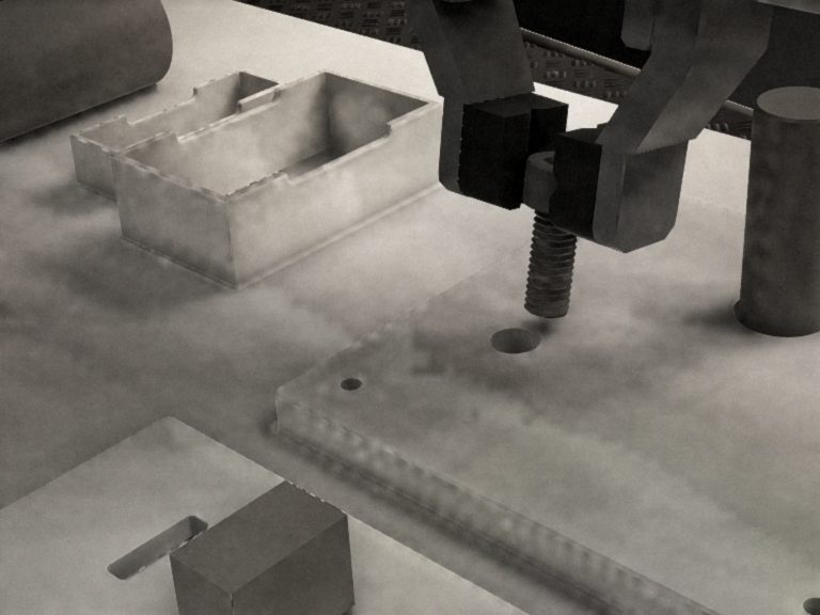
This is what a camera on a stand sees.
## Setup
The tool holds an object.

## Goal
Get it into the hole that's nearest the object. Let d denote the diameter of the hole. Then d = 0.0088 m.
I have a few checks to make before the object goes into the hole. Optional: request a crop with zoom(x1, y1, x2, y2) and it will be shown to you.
zoom(480, 230, 670, 420)
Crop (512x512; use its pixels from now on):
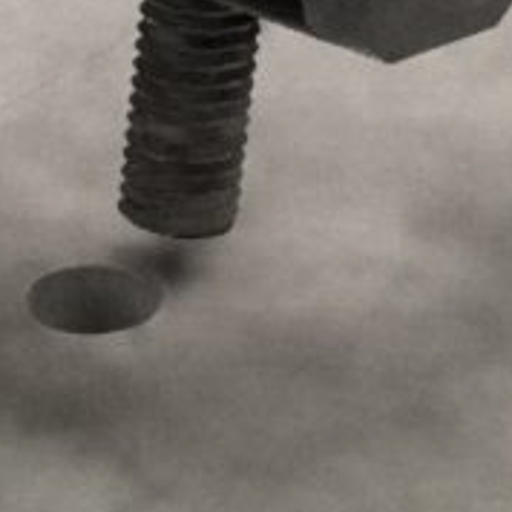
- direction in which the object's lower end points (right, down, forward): [-0.07, 0.92, 0.38]
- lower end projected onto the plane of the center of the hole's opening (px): (176, 263)
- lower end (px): (176, 217)
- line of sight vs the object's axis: 68°
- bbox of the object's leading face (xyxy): [116, 194, 236, 241]
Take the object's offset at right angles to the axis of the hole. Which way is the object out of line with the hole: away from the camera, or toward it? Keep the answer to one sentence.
It is out of line away from the camera.
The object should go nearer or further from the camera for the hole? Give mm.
Nearer, 4.4 mm.
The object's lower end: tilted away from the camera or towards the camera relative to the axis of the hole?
towards
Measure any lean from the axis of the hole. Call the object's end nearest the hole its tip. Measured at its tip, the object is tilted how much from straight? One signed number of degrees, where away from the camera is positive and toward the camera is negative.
-8°
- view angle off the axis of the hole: 59°
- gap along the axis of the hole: 3.7 mm
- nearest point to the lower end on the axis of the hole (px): (91, 251)
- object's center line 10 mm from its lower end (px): (192, 79)
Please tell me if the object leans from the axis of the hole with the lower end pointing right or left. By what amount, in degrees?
6° left
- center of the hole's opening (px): (92, 298)
